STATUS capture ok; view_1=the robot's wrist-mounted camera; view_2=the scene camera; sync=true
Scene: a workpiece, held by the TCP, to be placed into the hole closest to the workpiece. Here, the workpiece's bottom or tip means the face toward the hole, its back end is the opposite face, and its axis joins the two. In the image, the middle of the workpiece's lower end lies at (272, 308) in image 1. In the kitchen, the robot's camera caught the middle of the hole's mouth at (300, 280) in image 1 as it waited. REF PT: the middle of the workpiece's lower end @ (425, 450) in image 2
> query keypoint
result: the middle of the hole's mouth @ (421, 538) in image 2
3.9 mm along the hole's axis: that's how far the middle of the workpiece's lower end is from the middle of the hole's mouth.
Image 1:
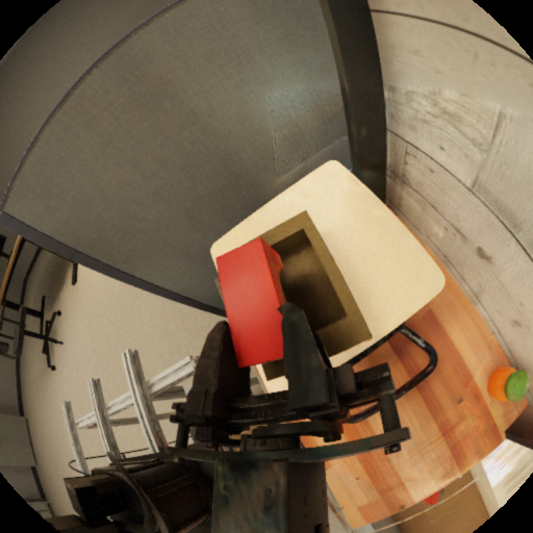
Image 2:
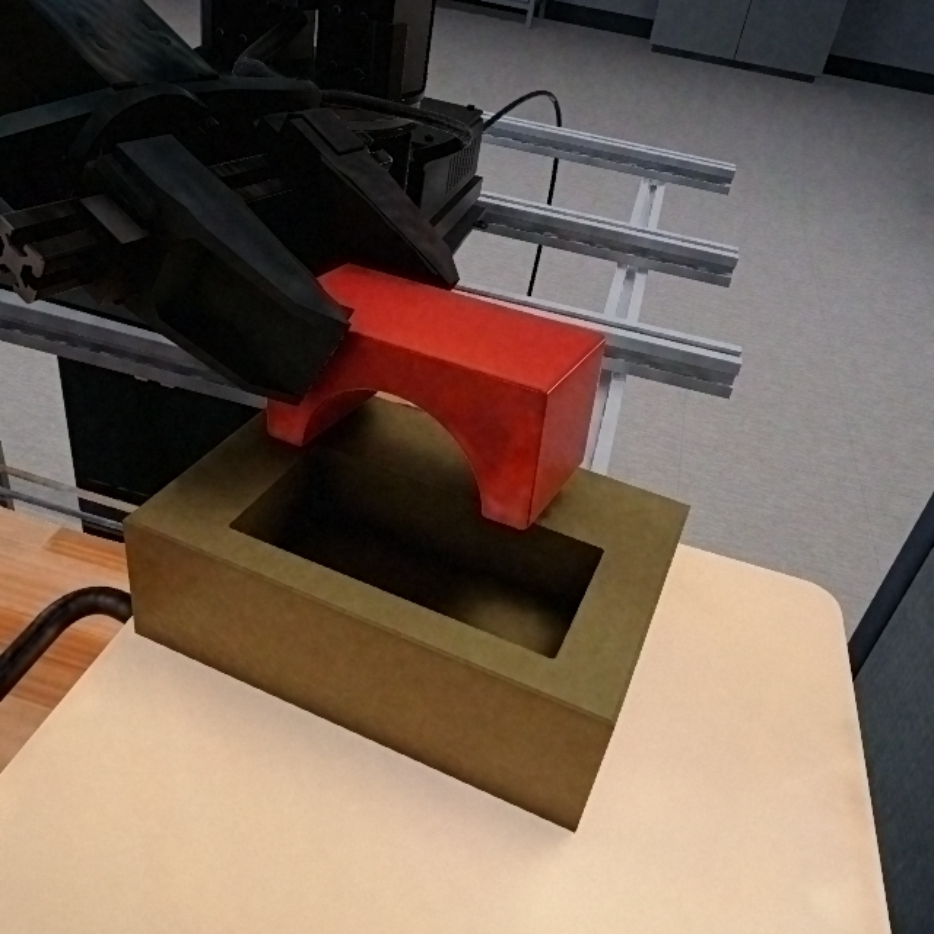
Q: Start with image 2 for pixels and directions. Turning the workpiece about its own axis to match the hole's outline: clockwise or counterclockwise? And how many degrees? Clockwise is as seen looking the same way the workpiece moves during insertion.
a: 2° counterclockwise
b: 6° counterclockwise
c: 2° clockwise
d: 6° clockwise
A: b

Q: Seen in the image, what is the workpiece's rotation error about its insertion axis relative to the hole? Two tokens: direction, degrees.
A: clockwise 6

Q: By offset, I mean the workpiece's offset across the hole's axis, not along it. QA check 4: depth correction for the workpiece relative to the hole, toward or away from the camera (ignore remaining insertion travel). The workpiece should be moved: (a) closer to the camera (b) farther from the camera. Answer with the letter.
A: a

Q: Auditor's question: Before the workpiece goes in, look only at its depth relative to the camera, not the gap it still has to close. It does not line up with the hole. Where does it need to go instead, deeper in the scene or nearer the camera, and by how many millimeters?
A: Nearer the camera, 23.7 mm

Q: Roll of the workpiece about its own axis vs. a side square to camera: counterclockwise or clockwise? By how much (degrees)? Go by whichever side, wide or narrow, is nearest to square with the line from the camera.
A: clockwise, 29°

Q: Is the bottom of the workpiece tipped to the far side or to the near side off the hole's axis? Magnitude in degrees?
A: near side, 2°

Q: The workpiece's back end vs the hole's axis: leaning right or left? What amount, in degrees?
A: left, 4°
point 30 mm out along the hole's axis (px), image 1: (284, 262)
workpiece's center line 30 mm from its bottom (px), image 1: (249, 301)
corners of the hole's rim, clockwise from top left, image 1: (261, 250), (303, 228), (347, 316), (295, 340)
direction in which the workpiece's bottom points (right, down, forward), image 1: [0.38, 0.28, 0.88]
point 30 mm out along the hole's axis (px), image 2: (441, 405)
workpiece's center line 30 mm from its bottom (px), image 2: (432, 317)
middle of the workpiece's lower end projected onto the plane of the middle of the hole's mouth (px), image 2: (422, 465)
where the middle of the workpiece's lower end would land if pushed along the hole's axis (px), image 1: (274, 309)

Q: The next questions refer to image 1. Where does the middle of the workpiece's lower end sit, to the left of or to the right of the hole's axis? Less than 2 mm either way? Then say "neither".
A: left
